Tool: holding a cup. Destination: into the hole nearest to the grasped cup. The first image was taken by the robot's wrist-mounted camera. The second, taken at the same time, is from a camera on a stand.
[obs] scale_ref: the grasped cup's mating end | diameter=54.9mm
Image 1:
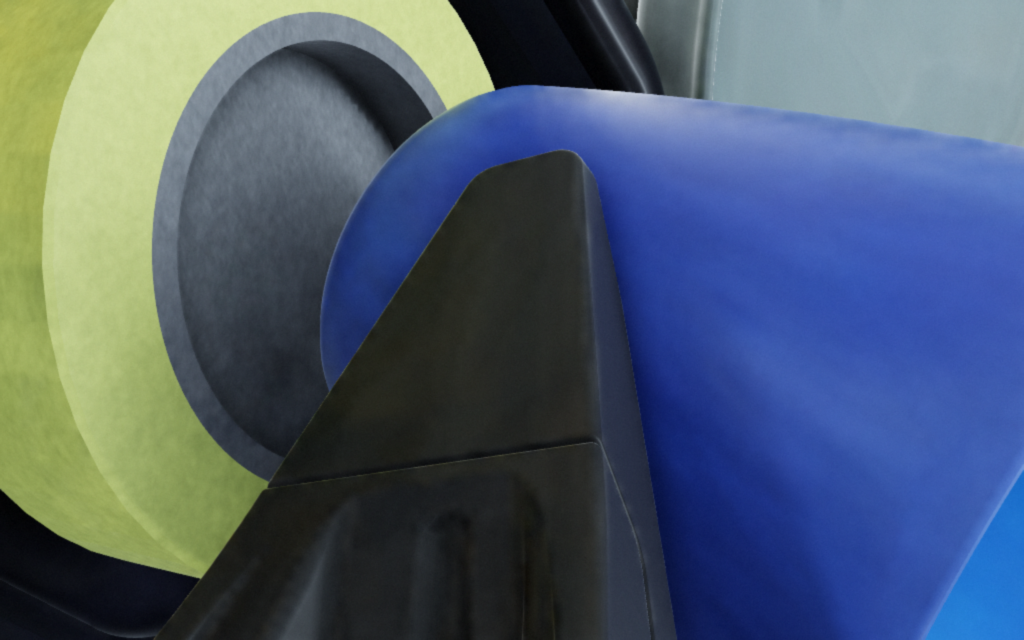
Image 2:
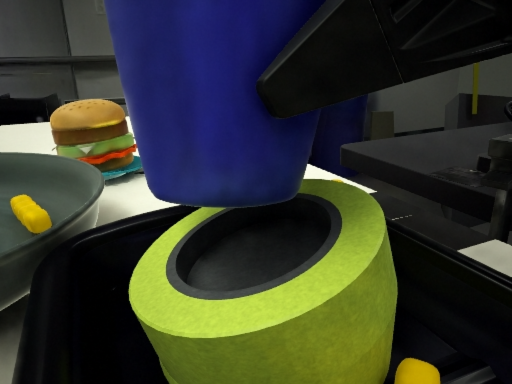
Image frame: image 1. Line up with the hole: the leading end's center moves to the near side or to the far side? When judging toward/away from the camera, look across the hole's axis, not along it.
Near side
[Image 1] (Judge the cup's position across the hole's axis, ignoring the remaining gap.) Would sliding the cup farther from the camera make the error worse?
Yes
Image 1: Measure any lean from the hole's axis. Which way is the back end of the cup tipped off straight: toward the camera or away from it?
The back end is tipped toward the camera.
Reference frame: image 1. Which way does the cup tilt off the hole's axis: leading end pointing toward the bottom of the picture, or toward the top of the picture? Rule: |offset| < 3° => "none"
Up
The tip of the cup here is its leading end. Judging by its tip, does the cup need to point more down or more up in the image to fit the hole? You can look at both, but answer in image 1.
down
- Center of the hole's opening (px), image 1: (343, 254)
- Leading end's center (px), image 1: (467, 271)
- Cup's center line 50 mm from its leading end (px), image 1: (784, 450)
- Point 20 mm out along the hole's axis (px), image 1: (463, 256)
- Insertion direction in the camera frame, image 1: [-0.83, -0.04, 0.55]
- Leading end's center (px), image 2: (225, 194)
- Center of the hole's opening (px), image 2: (251, 236)
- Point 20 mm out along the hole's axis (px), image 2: (233, 186)
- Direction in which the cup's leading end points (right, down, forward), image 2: [-0.01, 0.99, 0.17]
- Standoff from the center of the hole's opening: 16 mm
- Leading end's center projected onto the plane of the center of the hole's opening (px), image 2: (239, 233)
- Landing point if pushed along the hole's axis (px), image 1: (374, 269)
